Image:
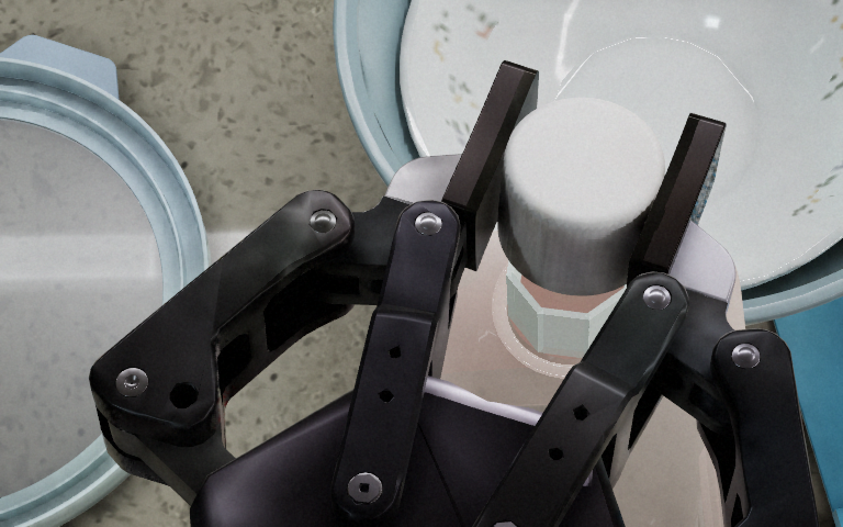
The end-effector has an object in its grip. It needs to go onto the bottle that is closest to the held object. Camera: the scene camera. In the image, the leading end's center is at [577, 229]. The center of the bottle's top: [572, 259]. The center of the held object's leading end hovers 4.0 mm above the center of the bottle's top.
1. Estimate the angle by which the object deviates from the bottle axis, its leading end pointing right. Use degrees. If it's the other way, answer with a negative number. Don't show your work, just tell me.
-2.9
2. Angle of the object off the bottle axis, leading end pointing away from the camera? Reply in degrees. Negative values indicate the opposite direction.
-8.6
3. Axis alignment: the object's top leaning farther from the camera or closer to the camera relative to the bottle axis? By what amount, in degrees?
Farther, 8.6°
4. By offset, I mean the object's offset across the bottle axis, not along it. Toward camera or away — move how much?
4.7 mm toward the camera.
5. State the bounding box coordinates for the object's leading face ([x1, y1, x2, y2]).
[497, 164, 657, 297]
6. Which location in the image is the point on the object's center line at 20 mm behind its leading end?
[584, 171]
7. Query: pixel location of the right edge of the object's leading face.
[658, 233]
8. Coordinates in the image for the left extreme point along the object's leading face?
[496, 225]
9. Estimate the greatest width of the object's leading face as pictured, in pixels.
161 px
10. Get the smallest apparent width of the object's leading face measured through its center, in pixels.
132 px
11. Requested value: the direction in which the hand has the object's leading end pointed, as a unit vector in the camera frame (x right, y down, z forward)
[0.00, 0.54, 0.84]
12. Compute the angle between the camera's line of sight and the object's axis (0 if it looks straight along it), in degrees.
34.0°
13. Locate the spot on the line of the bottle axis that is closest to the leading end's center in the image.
[572, 250]
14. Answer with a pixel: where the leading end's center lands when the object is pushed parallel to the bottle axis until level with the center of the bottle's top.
[577, 238]
